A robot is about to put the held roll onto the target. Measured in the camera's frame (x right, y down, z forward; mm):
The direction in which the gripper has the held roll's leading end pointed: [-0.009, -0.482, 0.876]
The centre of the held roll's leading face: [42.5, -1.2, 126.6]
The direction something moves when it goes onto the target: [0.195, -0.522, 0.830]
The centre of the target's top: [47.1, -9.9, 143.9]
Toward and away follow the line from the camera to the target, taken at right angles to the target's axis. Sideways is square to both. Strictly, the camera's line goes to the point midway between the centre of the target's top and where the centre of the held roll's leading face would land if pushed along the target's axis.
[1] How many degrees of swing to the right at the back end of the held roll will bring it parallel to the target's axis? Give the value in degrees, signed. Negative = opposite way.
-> -12.2
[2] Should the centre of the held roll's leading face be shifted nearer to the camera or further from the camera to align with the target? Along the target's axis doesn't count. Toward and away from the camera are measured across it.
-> further
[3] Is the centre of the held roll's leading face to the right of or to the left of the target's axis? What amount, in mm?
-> left, 0.2 mm
